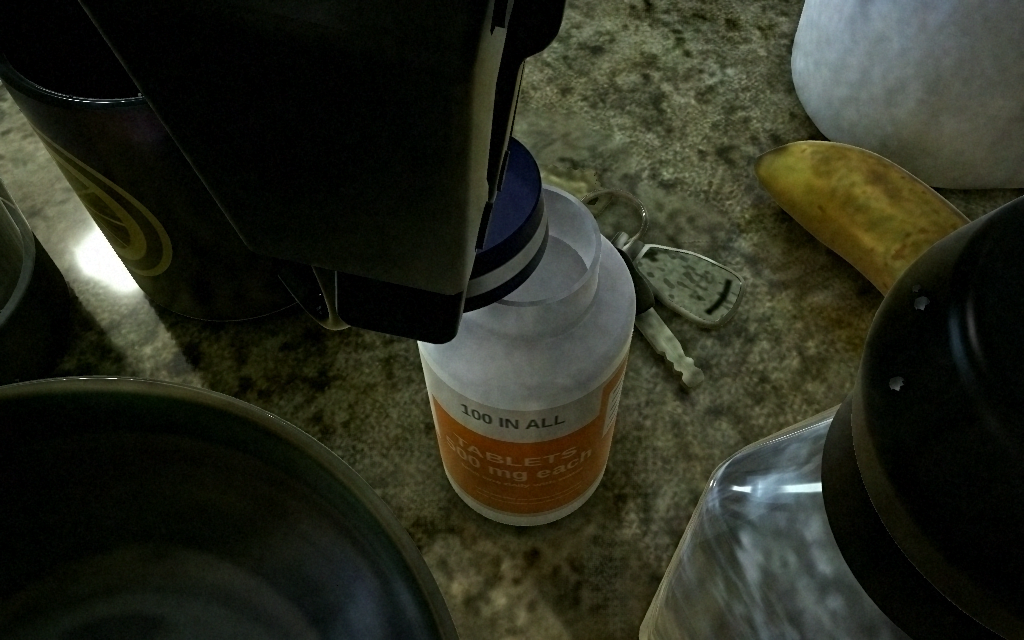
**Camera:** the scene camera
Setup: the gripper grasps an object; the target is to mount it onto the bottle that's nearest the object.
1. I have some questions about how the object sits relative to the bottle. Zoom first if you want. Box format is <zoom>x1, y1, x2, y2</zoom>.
<zoom>230, 90, 710, 570</zoom>
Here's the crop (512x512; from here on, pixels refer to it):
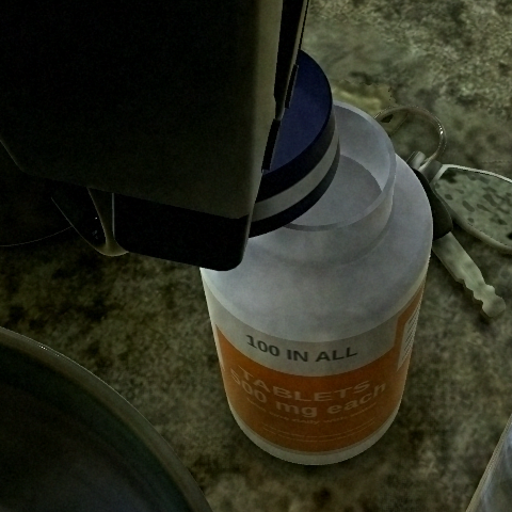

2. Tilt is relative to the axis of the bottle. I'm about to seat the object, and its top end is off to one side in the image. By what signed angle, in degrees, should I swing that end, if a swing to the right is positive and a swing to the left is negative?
4°

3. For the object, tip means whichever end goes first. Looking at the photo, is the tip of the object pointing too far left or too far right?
It's pointing too far right.

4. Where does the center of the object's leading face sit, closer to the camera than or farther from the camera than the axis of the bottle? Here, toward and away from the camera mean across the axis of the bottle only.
closer

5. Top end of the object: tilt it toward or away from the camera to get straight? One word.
toward

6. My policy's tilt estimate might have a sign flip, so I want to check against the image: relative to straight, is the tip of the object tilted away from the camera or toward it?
The tip is tilted toward the camera.

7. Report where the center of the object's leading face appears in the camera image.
(231, 157)

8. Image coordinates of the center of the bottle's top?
(313, 161)

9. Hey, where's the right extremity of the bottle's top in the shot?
(396, 156)

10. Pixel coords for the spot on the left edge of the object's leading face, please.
(123, 169)

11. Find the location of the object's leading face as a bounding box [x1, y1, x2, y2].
[123, 83, 340, 243]

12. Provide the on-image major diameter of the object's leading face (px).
218

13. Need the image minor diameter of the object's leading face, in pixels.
156

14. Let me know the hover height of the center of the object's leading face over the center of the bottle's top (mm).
4.9

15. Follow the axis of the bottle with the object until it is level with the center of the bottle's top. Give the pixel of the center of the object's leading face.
(233, 173)
